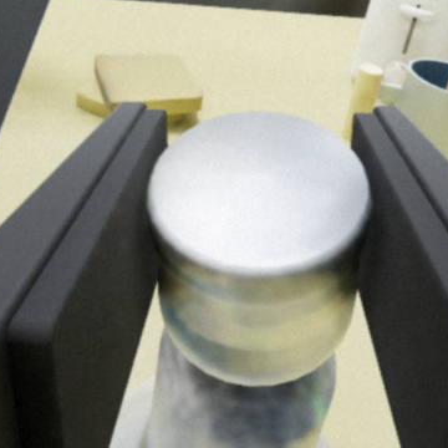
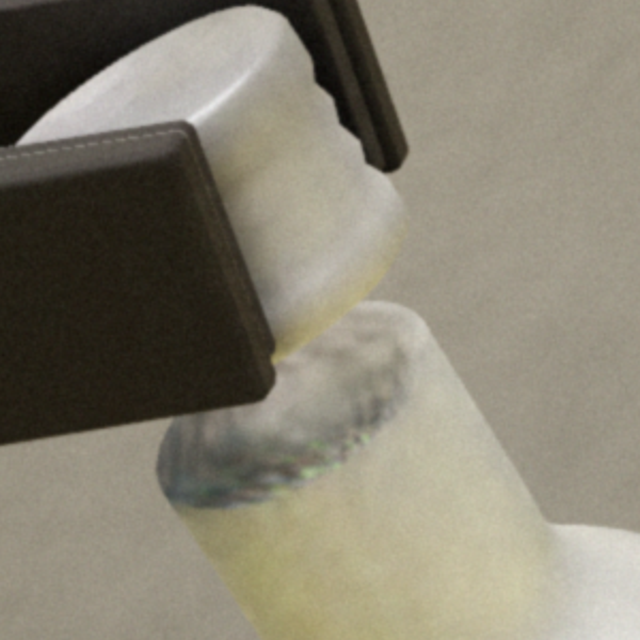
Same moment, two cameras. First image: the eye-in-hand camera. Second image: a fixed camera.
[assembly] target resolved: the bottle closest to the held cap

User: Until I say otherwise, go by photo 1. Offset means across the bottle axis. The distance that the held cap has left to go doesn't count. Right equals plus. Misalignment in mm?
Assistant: -1.0 mm

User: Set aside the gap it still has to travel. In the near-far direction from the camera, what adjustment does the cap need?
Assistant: Move it nearer the camera.

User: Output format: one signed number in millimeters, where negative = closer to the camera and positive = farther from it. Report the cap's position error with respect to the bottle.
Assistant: 3.0

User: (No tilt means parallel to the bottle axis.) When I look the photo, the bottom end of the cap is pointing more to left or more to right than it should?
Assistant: right

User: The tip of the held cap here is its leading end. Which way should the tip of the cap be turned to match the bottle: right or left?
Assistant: Left

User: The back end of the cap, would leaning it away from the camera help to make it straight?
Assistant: Yes

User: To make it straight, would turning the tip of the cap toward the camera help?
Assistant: Yes

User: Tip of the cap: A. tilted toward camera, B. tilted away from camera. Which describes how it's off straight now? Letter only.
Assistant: B
